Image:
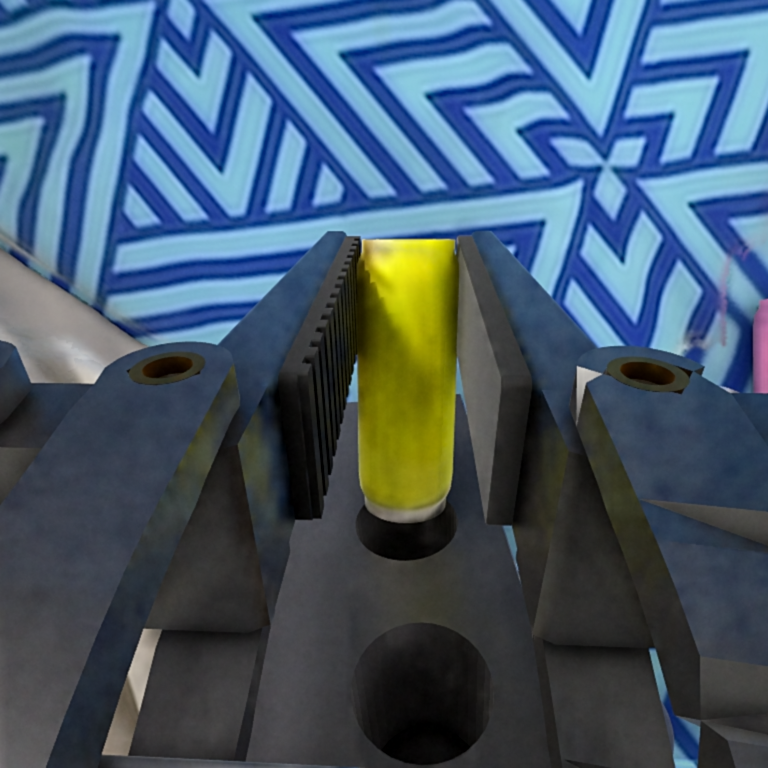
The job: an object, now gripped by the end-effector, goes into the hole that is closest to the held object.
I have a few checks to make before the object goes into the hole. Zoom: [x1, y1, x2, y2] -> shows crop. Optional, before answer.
[210, 230, 660, 680]
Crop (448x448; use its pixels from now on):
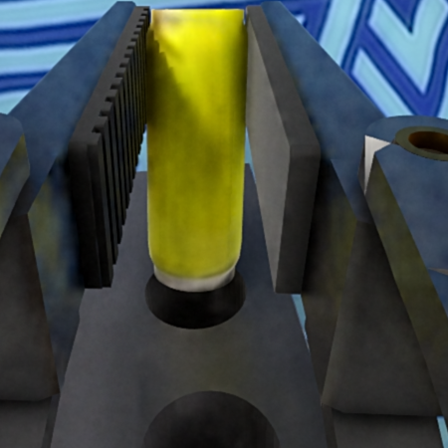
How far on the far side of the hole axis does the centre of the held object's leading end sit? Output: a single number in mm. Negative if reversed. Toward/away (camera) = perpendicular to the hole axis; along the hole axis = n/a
0
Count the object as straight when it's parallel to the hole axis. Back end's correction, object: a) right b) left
b
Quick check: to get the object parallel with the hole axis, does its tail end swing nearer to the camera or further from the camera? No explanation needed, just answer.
nearer
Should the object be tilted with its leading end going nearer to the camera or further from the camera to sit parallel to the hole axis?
further
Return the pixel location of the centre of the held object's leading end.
(194, 270)
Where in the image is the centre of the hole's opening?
(195, 289)
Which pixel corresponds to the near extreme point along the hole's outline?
(198, 329)
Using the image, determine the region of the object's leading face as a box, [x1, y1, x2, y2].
[154, 251, 234, 291]
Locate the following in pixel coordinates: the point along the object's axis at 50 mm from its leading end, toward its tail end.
(197, 46)
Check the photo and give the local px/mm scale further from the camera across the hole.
3.1
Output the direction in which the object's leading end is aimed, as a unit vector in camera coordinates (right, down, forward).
[0.00, 0.96, 0.27]
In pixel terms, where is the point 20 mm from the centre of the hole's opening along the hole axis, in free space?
(190, 219)
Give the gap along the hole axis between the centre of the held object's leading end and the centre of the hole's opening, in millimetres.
6 mm
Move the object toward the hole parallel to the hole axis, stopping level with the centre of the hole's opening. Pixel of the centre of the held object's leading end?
(195, 288)
